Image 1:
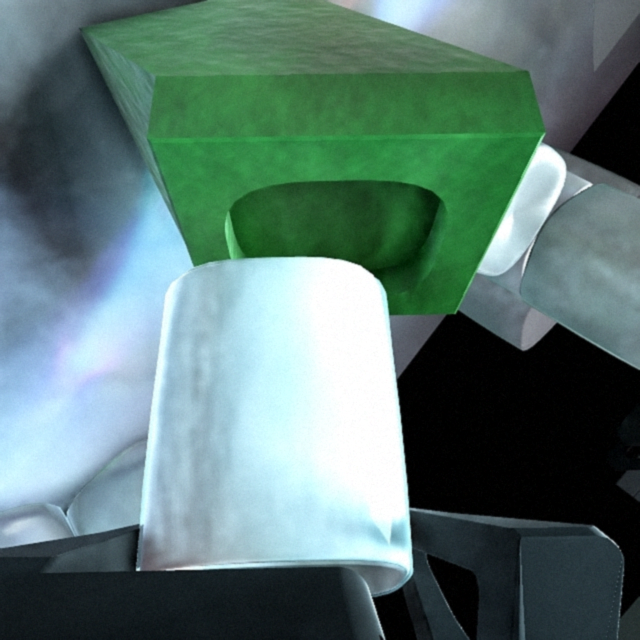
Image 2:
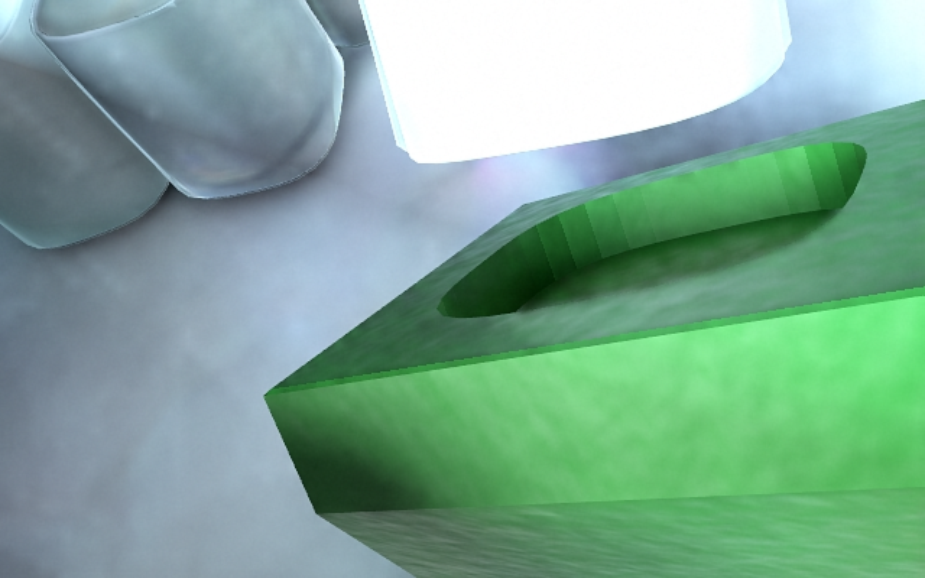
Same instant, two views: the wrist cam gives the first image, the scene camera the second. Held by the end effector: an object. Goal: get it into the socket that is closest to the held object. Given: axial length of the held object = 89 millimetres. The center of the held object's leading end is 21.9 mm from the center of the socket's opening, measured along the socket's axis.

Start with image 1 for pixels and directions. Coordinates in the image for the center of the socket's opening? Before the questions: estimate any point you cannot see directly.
(335, 250)
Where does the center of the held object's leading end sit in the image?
(279, 319)
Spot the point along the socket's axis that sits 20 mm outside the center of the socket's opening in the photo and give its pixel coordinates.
(337, 299)
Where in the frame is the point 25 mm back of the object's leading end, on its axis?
(279, 381)
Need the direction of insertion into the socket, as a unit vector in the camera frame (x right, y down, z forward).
[-0.03, -0.90, 0.44]
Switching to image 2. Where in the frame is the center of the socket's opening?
(648, 224)
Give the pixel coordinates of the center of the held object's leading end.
(598, 107)
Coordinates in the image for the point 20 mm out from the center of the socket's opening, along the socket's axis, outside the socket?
(616, 124)
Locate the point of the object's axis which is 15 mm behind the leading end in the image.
(583, 36)
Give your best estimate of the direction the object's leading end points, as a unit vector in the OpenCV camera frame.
[0.25, 0.92, 0.30]
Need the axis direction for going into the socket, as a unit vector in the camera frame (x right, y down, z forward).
[0.35, 0.91, 0.23]
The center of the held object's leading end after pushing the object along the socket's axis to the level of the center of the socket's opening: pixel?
(629, 204)
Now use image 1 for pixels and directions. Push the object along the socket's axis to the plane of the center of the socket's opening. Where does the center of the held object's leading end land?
(279, 268)
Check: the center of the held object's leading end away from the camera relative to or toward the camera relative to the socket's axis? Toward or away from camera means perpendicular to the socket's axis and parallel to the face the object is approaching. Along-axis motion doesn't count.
Away
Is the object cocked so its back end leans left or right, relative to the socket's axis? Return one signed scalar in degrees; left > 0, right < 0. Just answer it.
0
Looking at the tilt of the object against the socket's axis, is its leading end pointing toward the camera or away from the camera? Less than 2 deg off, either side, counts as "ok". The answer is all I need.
Away
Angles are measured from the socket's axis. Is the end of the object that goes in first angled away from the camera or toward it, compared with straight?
away
